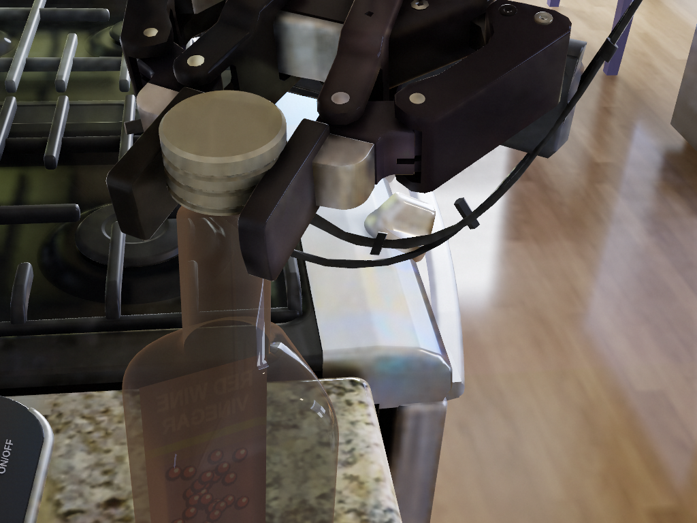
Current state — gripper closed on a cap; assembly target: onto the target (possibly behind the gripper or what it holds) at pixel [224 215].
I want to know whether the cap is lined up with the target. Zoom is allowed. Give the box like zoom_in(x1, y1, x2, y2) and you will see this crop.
zoom_in(160, 90, 360, 290)
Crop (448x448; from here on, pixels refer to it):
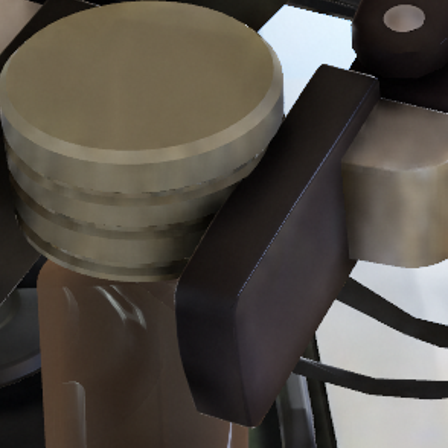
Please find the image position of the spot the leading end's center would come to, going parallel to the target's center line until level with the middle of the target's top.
[153, 289]
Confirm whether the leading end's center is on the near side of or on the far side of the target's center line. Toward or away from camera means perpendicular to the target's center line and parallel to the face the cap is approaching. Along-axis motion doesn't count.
Near side
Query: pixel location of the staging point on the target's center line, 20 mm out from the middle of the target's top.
[141, 128]
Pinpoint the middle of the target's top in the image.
[144, 280]
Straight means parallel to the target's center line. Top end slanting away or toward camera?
toward
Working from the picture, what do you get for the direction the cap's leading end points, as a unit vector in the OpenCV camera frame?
[-0.01, 0.74, 0.67]
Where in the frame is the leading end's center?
[151, 197]
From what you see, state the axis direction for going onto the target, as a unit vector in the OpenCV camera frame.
[-0.05, 0.83, 0.55]
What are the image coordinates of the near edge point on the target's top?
[145, 338]
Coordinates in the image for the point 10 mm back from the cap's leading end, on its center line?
[145, 124]
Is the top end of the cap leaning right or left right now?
Left
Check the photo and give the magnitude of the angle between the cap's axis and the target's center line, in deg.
8.8
